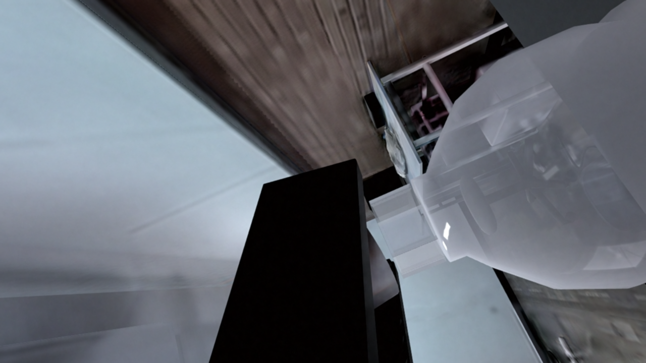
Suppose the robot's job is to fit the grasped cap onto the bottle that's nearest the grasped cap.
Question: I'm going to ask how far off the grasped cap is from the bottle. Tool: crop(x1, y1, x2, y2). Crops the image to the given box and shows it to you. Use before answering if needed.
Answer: crop(300, 150, 460, 310)
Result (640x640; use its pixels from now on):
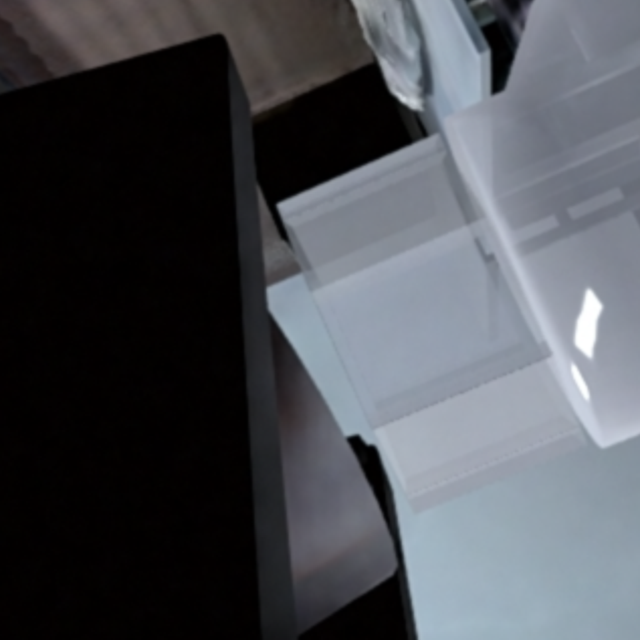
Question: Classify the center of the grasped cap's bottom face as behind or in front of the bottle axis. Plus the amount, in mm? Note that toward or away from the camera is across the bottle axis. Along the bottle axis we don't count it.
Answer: Hard to tell from this view: probably between 16.0 mm in front and 0.0 mm. I'd look again from closer, or from another side.
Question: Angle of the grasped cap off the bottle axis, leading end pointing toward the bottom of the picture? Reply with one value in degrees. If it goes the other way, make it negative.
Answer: -8
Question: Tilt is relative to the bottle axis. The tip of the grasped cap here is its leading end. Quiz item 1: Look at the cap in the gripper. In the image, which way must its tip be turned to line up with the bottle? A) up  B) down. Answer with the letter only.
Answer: B
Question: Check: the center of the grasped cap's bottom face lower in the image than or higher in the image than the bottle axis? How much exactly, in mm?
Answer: 0.1 mm lower
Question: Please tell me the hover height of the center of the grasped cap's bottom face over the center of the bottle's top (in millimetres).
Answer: 5.5
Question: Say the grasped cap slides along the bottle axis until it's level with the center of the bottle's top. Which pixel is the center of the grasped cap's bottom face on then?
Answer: (344, 355)
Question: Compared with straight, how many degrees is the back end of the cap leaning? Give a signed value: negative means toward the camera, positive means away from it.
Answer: -14°
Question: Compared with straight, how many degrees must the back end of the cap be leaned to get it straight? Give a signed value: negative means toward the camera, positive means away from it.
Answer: +14°
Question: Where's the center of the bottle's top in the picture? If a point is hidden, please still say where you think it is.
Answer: (345, 352)
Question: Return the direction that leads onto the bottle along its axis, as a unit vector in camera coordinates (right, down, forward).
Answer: [0.90, -0.41, -0.14]
